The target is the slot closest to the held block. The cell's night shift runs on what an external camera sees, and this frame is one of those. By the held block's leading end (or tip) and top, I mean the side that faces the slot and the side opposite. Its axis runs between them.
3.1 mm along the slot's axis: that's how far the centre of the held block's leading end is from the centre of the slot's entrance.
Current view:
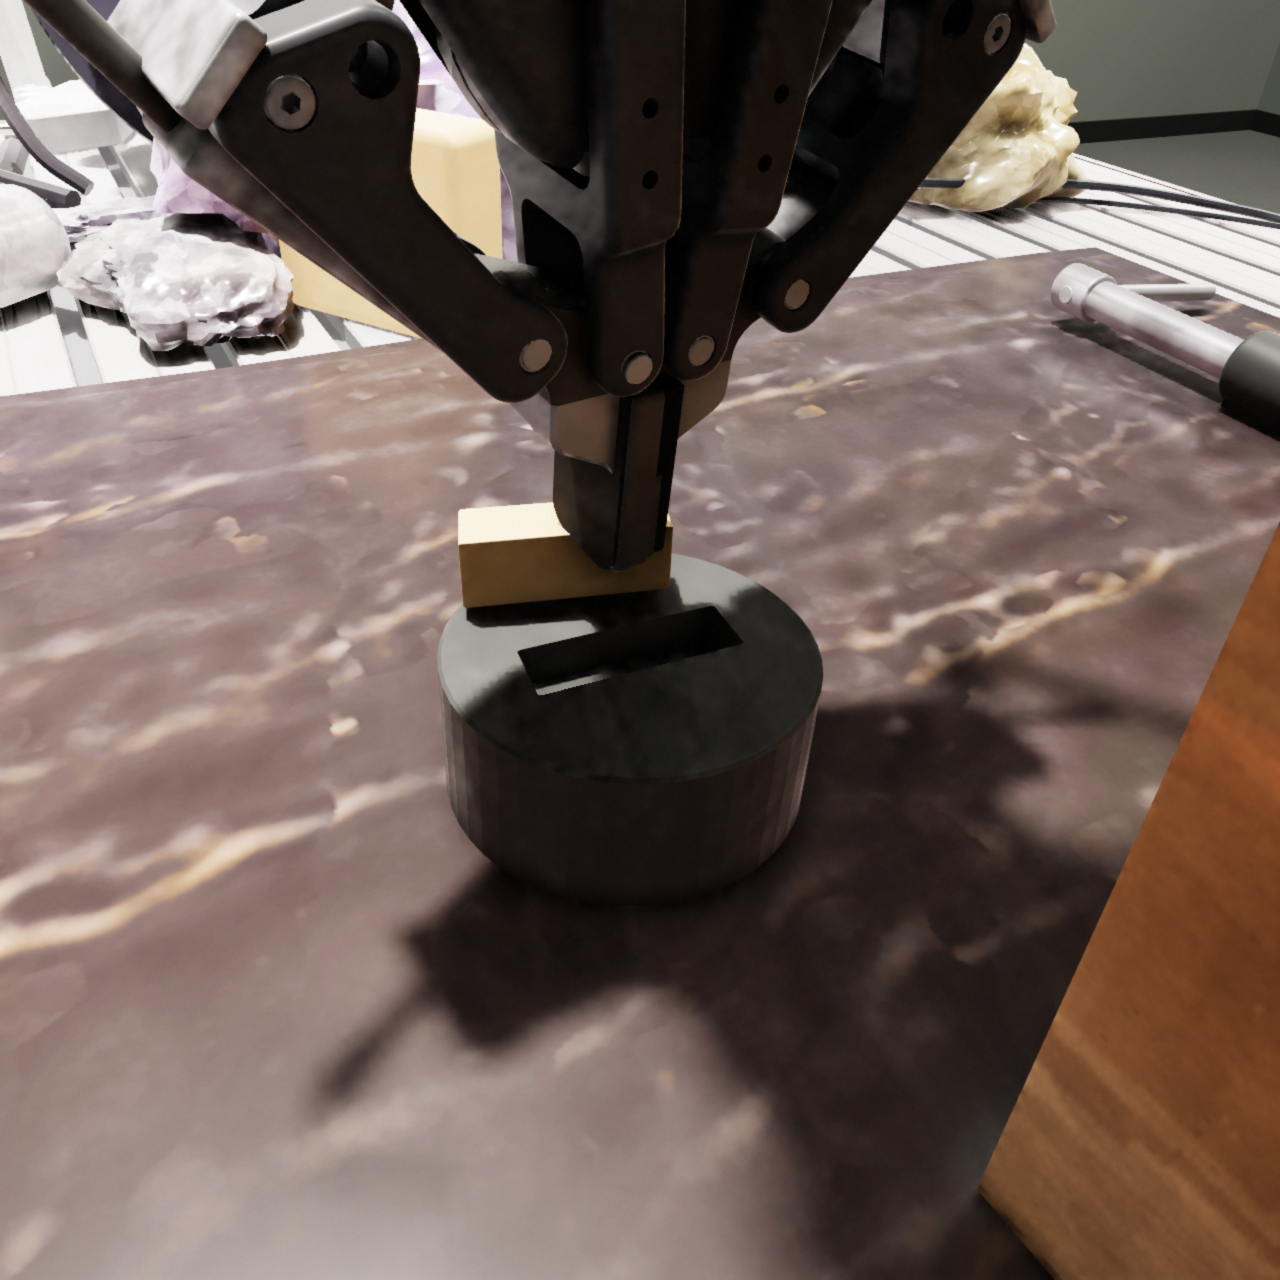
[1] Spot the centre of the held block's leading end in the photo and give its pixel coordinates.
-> (565, 581)

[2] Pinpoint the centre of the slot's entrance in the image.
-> (631, 647)

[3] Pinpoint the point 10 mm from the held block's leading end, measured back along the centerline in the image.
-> (564, 538)

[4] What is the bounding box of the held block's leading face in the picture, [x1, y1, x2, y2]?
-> [459, 555, 672, 608]

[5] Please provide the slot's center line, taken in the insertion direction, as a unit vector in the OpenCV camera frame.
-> [-0.05, 0.80, 0.59]

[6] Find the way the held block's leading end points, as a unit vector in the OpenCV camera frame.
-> [-0.03, 0.80, 0.60]

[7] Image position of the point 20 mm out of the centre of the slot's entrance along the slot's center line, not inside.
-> (636, 559)

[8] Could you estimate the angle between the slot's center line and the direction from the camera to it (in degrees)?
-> 53.3

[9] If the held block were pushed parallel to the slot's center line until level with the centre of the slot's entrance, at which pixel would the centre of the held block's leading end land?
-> (565, 593)

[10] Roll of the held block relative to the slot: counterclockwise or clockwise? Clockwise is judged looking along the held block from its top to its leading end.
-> clockwise

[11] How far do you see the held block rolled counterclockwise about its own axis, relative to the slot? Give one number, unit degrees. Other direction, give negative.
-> -13.6

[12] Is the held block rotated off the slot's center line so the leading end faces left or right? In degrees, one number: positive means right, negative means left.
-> 1.1

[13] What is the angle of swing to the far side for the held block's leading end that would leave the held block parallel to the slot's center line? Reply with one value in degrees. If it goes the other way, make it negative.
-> -0.8

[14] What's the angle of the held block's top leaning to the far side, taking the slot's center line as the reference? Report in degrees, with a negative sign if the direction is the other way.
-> -0.8

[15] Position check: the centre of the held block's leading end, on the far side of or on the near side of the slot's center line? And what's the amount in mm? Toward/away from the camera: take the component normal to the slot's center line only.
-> 17.6 mm to the far side
